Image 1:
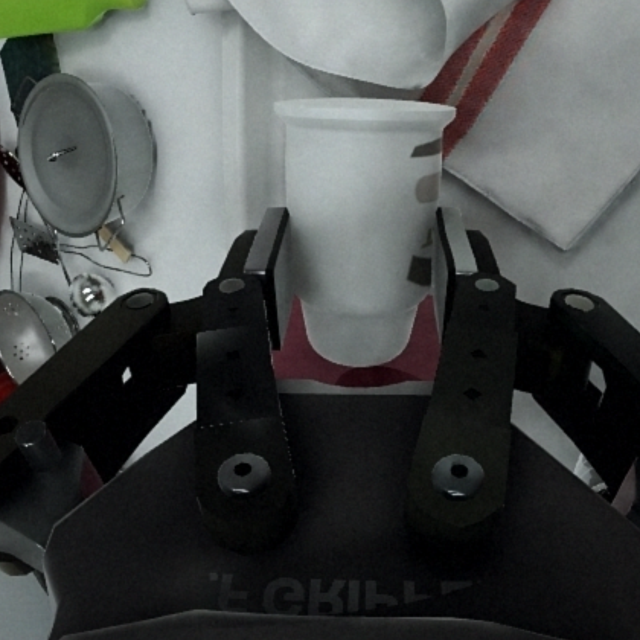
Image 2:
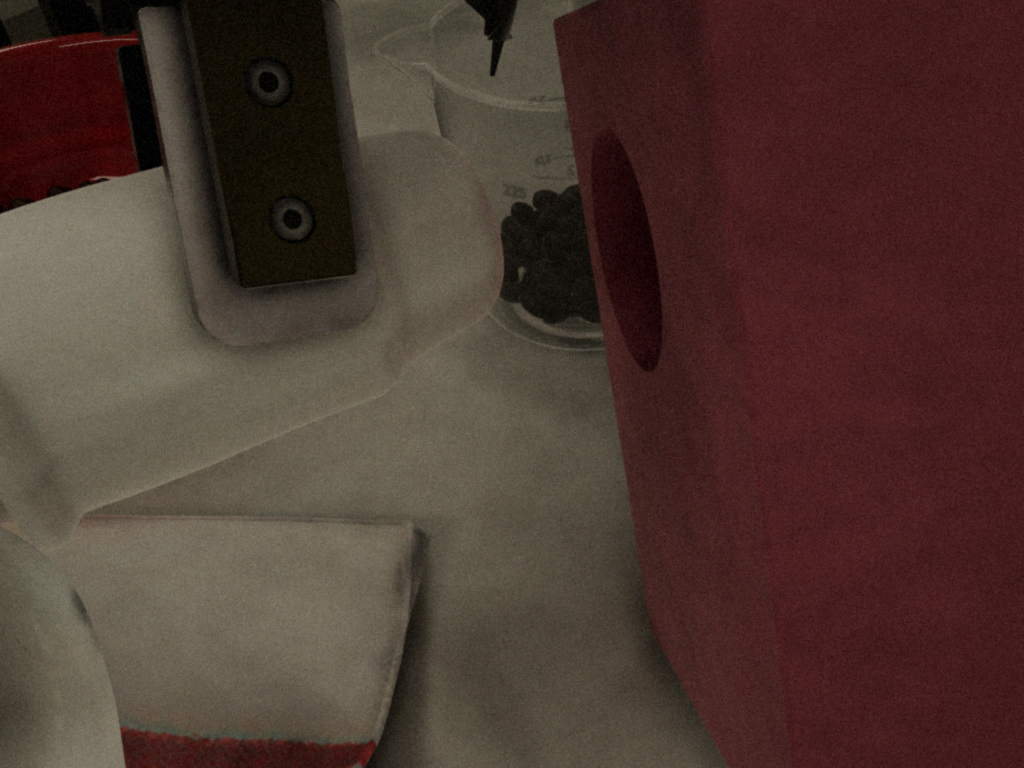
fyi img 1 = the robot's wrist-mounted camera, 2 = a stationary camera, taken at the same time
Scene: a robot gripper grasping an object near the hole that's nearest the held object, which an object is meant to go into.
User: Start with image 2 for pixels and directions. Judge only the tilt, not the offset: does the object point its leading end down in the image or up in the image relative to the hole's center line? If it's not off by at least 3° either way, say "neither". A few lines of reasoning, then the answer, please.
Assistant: Leading end at (475,216)
50 mm back along its center line: (141,332)
If it were straight, that would be at (135,283)
The difference has a component of 49.6 px down in the image
At about 7.25 px/mm, that's 49.6 / 7.25 = 6.8 mm
Its back end leans asin(6.8 / 50) = 8° that way, so its leading end points up in the image
=> Up
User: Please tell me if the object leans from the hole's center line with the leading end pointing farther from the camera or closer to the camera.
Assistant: Farther
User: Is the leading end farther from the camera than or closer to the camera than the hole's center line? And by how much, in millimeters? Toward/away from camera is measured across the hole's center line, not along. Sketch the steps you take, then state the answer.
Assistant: Image 2: leading end at (475,216), hole at (623,251)
Image 1: leading end at (357,351), hole at (394,403)
Let g be the gap along the axis, d the offset away from image 2's camera, and s the offset downward in image 2
s ≈ -10.2 mm
In image 2 it looks 20.4 mm out along the axis: 0.98 g + 0.22 d + 0.01 s = 20.4
In image 1 it looks -15.5 mm across the axis (right is positive): 0.91 d - 0.42 s = -15.5
Solving: g = 25.8 mm, d = -21.7 mm
=> Closer, 21.7 mm
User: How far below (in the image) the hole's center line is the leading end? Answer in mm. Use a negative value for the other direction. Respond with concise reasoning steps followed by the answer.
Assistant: Leading end at (475,216), hole at (623,251)
Gap along the axis ≈ 25.8 mm
Pushed straight in, it lands at (643,182)
Its miss has a component of 63.6 px up in the image
Scale that way ≈ 6.26 px/mm
Offset = 63.6 / 6.26 = 10.2 mm
=> -10.2
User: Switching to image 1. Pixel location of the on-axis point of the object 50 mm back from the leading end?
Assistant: (362,181)
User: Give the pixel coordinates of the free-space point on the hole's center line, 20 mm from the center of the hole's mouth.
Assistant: (412,356)
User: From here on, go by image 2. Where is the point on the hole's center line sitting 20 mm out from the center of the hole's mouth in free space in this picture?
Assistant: (510,274)
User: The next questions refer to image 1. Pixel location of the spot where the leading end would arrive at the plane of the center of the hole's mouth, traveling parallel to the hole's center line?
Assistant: (336,416)
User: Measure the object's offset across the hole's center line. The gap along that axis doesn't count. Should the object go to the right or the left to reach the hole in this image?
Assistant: The right
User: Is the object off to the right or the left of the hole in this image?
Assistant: The left
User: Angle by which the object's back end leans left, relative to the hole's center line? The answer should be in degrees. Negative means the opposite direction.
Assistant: +14
